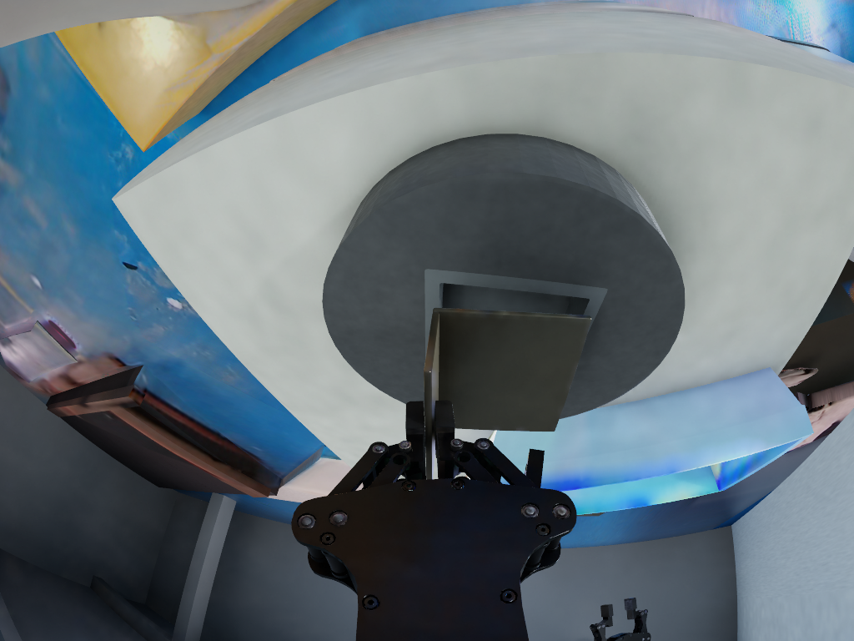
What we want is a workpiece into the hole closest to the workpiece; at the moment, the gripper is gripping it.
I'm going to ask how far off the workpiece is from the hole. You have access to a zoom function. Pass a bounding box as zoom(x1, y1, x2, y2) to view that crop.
zoom(390, 180, 740, 530)
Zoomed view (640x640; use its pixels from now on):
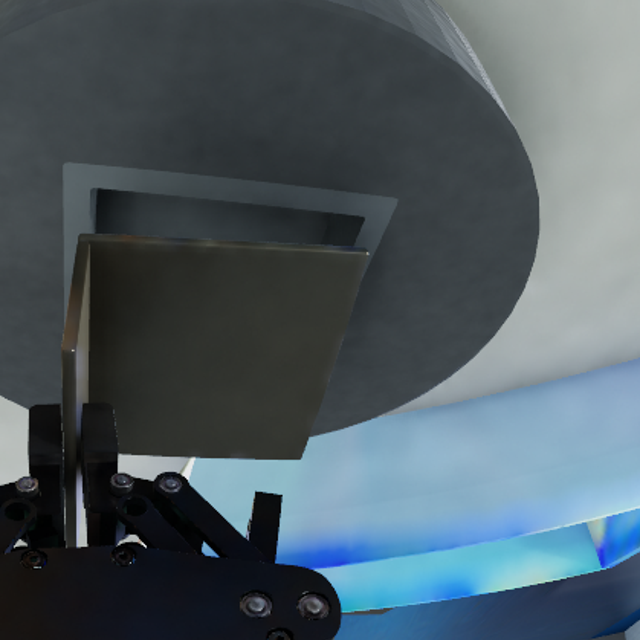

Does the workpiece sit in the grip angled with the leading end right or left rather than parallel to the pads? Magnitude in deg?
8° right

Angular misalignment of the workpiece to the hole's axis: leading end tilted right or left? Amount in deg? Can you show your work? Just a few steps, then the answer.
Leading end at (207, 360)
30 mm back along its center line: (213, 447)
If it were straight, that would be at (205, 461)
The difference has a component of 7.9 px right
At about 4.1 px/mm, that's 7.9 / 4.1 = 1.9 mm
Its back end leans asin(1.9 / 30) = 4° that way, so its leading end points left
Final answer: 4° left

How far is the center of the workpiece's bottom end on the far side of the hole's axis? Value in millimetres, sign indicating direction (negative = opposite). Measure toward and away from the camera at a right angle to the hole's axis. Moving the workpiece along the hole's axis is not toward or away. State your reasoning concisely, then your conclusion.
Leading end at (207, 360), hole at (207, 300)
Gap along the axis ≈ 27.7 mm
Pushed straight in, it lands at (208, 281)
Its miss has a component of 19.2 px to the near side
Scale that way ≈ 2.09 px/mm
Offset = 19.2 / 2.09 = 9.2 mm
Final answer: -9.2

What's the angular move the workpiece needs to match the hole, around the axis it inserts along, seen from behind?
2 degrees clockwise

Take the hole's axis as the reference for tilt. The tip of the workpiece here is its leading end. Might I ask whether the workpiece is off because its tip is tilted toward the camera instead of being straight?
No

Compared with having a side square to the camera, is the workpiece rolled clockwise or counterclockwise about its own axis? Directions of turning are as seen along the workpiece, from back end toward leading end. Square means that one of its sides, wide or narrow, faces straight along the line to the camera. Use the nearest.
clockwise

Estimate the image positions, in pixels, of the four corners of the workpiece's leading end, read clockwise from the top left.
(78, 231), (367, 245), (300, 453), (78, 445)

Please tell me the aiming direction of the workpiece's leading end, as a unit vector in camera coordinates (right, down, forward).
[0.10, -0.59, 0.80]

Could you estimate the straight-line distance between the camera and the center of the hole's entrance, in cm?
21.3 cm

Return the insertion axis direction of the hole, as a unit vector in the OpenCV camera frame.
[0.13, -0.75, 0.65]

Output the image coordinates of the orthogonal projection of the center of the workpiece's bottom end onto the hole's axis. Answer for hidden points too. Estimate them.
(206, 378)

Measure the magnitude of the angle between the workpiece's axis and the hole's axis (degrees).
13
